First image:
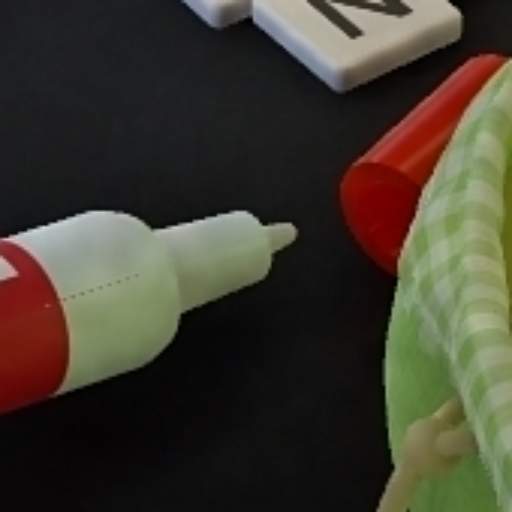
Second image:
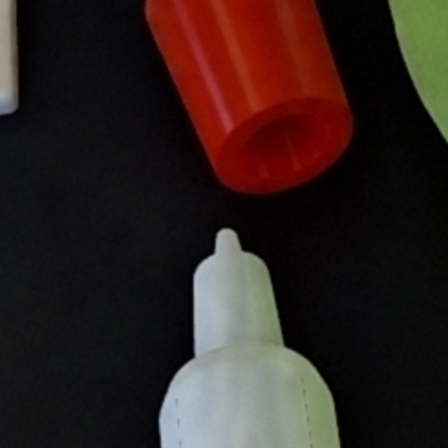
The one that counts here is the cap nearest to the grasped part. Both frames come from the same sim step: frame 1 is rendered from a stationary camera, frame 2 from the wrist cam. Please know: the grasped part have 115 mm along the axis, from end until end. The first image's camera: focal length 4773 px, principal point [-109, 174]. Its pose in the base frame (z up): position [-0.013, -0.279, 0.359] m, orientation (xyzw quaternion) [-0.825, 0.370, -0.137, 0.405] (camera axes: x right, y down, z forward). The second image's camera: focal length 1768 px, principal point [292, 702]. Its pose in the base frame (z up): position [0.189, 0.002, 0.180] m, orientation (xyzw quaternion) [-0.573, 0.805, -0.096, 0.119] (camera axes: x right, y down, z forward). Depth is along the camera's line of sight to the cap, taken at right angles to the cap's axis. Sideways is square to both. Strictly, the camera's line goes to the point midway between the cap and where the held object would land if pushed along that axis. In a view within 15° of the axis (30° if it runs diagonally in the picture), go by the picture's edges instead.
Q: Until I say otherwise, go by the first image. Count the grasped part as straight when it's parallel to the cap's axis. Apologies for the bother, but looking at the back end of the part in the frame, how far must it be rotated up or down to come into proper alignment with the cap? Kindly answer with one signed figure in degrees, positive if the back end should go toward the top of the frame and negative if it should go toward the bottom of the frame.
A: -16°

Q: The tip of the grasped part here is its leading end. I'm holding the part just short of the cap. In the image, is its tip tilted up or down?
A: Down

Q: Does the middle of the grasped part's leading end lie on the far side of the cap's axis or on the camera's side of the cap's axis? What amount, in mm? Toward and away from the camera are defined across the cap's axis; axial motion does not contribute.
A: 6.6 mm to the far side

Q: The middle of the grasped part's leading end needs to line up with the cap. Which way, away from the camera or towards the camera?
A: towards
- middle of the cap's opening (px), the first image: [395, 223]
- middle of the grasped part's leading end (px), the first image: [292, 231]
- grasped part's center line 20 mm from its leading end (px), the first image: [151, 277]
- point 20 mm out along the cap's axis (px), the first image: [279, 316]
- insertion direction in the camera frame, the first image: [0.69, -0.50, 0.52]
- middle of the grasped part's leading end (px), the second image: [226, 233]
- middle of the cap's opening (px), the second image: [284, 148]
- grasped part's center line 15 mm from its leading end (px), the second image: [238, 339]
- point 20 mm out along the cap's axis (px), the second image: [343, 299]
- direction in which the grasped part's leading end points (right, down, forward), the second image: [-0.10, -0.87, 0.49]
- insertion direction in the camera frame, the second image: [-0.31, -0.90, 0.30]
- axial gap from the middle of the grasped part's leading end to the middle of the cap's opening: 7.0 mm
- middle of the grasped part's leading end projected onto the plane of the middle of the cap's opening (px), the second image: [207, 181]
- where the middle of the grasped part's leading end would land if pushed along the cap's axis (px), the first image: [332, 199]

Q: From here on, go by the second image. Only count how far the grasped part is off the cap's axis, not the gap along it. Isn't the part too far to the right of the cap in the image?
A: No
